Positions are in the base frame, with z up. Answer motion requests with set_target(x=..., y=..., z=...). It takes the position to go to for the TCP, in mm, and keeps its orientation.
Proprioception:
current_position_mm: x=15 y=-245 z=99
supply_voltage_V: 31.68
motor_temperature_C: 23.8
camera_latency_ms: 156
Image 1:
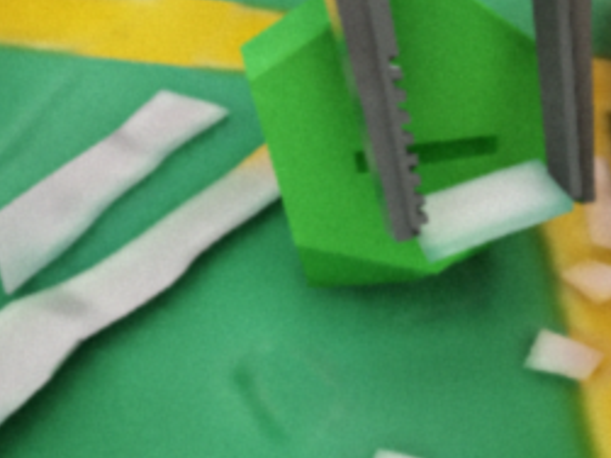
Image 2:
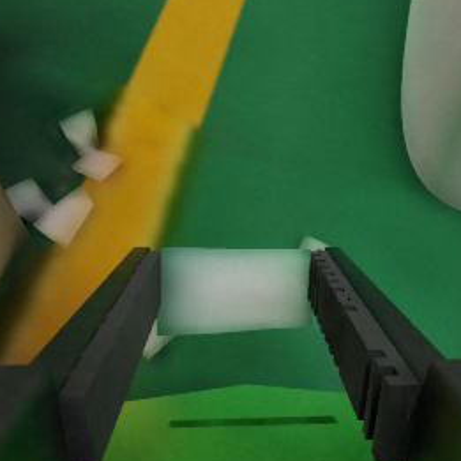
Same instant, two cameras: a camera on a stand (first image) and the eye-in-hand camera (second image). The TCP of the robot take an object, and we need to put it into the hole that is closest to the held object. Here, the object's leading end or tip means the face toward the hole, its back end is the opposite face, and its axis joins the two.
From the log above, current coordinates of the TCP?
x=15 y=-245 z=99
